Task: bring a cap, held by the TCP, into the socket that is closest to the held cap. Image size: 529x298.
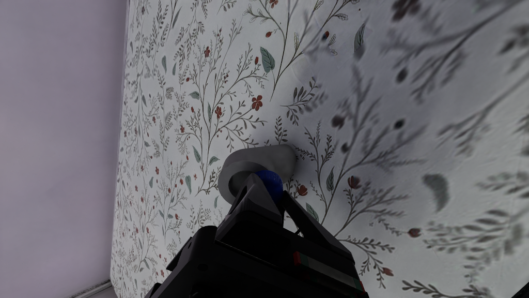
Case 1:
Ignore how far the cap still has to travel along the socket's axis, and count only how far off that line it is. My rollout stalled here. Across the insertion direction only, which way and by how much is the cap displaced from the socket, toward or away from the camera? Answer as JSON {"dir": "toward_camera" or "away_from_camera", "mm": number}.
{"dir": "toward_camera", "mm": 4.7}
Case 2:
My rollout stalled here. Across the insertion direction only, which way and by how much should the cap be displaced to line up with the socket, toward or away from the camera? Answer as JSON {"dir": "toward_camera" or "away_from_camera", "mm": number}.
{"dir": "away_from_camera", "mm": 4.7}
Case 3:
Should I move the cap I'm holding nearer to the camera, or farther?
I should move it farther.
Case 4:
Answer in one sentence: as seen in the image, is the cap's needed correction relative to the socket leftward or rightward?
Its needed correction is leftward.
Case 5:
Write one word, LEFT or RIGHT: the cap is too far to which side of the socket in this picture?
RIGHT
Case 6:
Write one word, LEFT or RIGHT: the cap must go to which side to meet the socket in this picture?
LEFT
